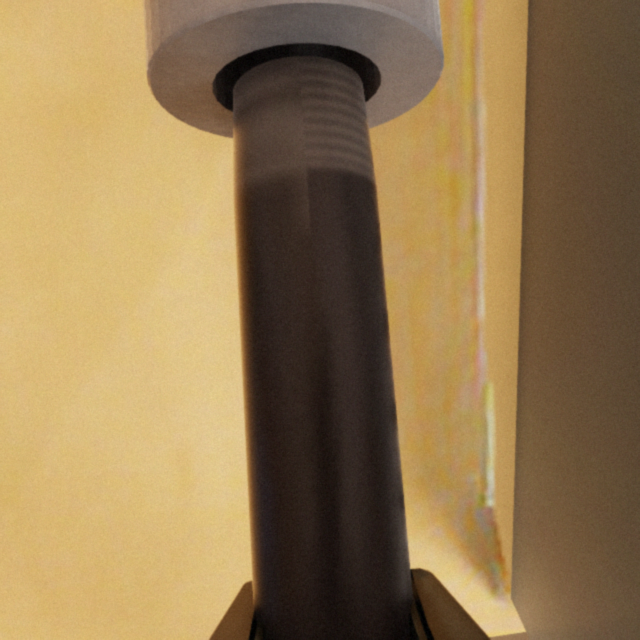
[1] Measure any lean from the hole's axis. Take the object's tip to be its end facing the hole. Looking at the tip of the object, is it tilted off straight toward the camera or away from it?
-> Away
